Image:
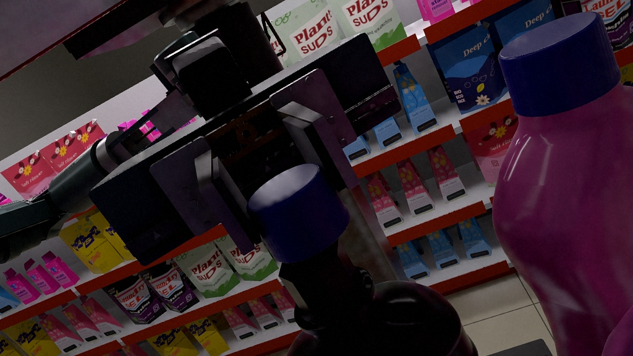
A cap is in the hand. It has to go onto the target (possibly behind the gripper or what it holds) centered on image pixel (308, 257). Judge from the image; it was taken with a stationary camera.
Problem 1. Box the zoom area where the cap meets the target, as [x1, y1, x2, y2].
[220, 150, 390, 320]
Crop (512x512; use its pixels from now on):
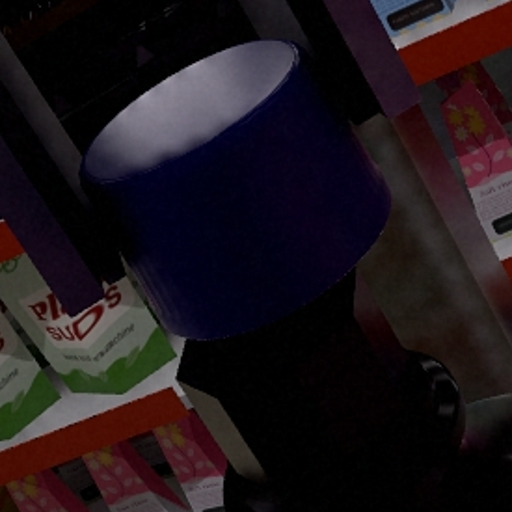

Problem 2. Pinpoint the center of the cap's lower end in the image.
[274, 250]

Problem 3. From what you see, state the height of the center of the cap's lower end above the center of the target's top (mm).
7.2

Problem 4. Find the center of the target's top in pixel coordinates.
[266, 323]

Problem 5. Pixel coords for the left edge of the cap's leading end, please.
[160, 321]

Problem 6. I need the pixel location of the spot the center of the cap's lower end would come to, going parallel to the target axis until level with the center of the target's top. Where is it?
[304, 300]

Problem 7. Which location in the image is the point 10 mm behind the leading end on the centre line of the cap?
[229, 176]

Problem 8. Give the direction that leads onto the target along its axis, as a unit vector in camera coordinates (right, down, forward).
[0.46, 0.82, 0.35]

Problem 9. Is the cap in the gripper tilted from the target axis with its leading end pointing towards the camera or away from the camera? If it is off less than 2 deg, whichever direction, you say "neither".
neither

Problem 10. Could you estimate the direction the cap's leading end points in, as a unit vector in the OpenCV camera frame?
[0.46, 0.82, 0.34]

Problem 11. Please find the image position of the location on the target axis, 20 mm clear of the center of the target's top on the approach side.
[177, 178]

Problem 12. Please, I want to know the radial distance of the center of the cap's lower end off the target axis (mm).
4.8
